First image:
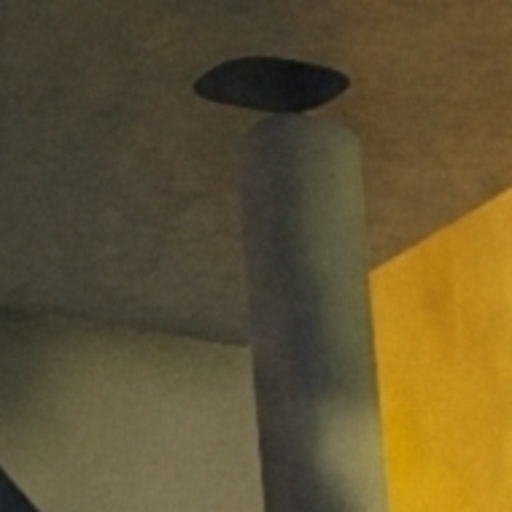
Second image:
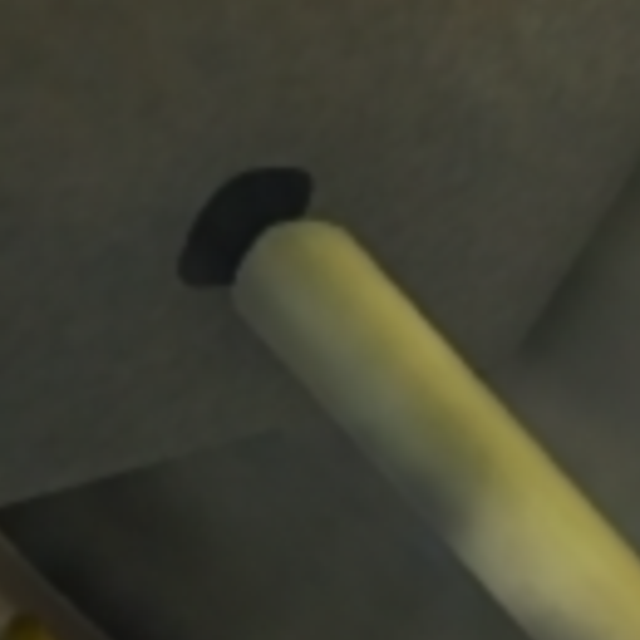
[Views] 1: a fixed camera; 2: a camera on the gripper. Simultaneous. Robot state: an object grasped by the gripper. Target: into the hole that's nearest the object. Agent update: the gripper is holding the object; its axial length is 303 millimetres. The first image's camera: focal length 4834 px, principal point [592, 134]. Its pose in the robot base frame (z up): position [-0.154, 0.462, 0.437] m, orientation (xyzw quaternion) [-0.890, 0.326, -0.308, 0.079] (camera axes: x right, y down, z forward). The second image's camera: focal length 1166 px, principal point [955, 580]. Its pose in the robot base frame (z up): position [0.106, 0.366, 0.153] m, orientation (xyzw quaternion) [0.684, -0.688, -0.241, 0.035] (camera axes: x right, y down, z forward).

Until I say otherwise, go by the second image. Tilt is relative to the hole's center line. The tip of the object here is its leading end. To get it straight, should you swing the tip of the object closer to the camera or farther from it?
closer
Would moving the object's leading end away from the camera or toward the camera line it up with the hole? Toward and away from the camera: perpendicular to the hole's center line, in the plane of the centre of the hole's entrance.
Away
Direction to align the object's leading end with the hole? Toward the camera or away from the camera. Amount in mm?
Away, 2.4 mm
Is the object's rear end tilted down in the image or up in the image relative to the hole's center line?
Down
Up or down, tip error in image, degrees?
Up 5°
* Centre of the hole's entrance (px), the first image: [271, 85]
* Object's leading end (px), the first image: [295, 134]
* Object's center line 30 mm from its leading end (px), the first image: [319, 427]
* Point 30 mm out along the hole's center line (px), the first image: [277, 391]
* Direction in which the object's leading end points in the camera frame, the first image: [-0.10, -0.87, 0.48]
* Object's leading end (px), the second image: [283, 261]
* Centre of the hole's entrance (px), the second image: [247, 228]
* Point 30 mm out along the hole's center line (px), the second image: [502, 457]
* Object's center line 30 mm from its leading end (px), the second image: [509, 509]
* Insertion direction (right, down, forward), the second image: [-0.74, -0.68, -0.06]
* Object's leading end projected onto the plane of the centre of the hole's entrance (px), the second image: [235, 218]
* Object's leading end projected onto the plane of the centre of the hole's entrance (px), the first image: [294, 80]
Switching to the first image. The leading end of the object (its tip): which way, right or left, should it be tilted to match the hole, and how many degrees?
Right, 3°
